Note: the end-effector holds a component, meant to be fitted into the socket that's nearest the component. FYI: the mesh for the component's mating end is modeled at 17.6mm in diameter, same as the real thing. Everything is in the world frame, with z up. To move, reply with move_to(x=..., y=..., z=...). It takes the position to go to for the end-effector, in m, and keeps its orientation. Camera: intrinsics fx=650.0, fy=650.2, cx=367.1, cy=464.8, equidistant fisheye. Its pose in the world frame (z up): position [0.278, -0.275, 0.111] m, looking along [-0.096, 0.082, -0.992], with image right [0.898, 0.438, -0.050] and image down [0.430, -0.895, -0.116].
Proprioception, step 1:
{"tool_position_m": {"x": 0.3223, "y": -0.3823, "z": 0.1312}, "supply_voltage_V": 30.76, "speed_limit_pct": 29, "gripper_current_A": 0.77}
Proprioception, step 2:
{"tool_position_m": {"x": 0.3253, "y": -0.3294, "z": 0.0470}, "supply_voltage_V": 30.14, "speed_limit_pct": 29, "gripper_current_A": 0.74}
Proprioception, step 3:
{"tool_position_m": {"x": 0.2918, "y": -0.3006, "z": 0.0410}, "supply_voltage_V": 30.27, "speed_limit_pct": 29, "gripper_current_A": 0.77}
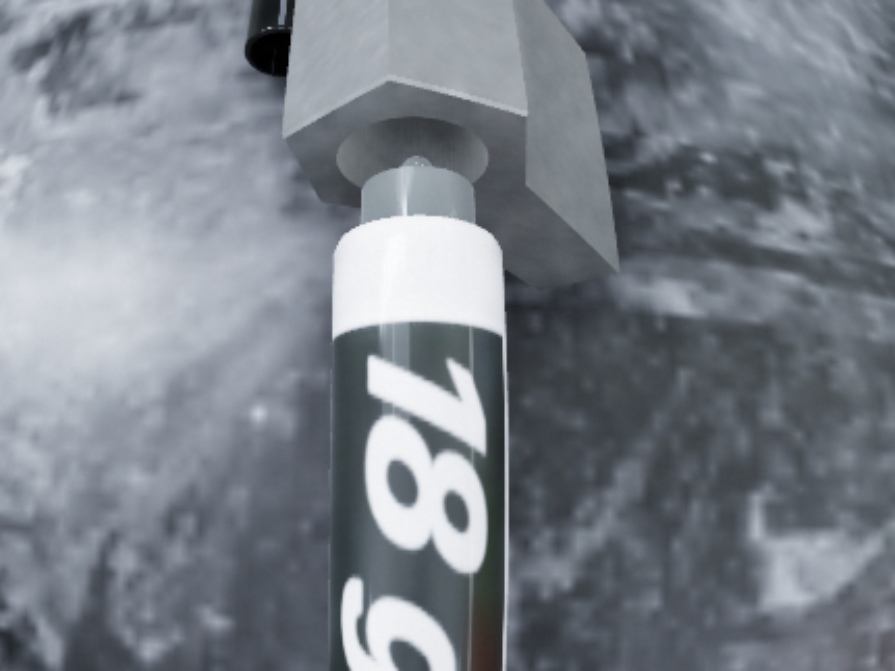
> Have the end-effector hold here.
move_to(x=0.2918, y=-0.3006, z=0.0410)
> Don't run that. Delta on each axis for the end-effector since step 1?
{"x": -0.0305, "y": 0.0817, "z": -0.0902}
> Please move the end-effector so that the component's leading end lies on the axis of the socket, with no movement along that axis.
move_to(x=0.2915, y=-0.3007, z=0.0346)
